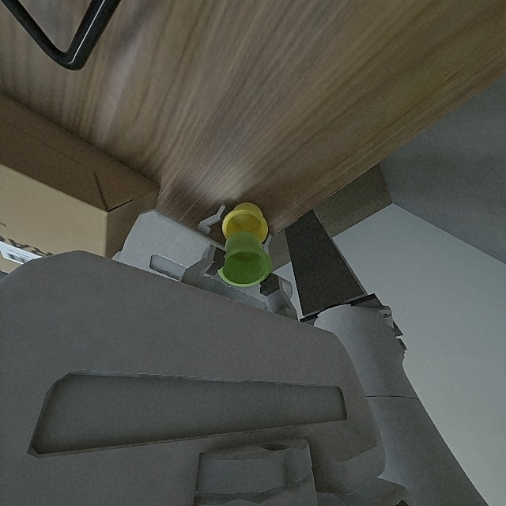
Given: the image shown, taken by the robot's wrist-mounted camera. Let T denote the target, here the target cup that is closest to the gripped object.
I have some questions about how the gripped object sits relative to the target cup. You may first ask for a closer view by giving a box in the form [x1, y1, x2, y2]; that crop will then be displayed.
[190, 190, 290, 290]
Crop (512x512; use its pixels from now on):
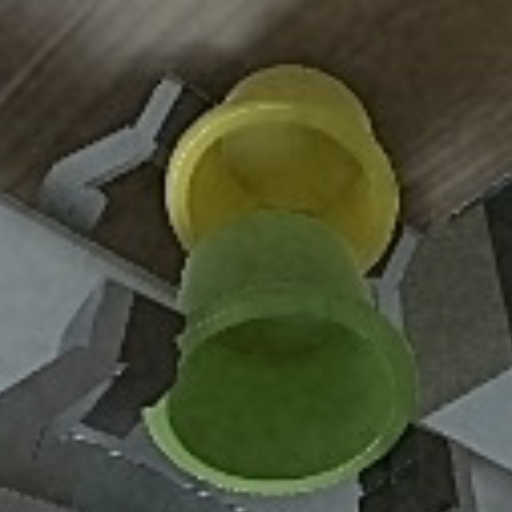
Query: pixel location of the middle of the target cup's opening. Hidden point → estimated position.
(280, 209)
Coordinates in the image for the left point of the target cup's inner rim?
(186, 191)
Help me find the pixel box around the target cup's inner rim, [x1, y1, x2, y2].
[186, 120, 374, 286]
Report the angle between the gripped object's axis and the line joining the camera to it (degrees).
35
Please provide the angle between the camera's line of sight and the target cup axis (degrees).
31
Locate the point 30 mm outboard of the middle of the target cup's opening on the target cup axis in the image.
(266, 285)
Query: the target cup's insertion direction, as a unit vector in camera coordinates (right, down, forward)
[0.05, -0.63, 0.78]
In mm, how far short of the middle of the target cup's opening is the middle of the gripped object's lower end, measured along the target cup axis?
21.2 mm
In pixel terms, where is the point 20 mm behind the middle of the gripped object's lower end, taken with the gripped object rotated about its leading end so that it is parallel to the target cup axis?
(261, 347)
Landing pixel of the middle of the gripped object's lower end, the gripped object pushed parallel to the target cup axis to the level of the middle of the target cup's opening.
(281, 235)
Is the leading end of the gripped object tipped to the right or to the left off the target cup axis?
Left
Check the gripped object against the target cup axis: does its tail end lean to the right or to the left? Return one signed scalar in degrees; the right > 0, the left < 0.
9
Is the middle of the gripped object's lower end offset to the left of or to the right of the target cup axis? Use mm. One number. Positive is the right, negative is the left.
1.3
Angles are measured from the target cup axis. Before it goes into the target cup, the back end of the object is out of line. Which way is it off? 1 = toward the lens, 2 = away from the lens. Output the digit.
1
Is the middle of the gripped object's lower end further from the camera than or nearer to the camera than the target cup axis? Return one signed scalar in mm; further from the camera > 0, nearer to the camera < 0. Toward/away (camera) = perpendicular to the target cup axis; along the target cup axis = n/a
7.1
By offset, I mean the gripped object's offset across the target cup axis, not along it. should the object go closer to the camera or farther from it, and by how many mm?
closer to the camera, 7.1 mm
